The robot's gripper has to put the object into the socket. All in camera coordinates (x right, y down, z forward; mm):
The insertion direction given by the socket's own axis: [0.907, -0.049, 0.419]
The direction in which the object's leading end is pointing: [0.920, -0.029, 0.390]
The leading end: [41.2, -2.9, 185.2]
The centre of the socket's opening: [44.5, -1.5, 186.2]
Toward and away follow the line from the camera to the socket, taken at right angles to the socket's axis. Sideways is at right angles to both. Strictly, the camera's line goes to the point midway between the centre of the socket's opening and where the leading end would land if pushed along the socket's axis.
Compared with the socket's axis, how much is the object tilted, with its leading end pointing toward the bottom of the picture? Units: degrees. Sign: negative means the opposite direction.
1.2
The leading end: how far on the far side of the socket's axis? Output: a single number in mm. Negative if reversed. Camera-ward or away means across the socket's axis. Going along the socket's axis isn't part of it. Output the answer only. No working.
0.4
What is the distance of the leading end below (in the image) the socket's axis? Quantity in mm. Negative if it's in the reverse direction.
-1.5
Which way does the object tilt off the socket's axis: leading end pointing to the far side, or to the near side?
Near side
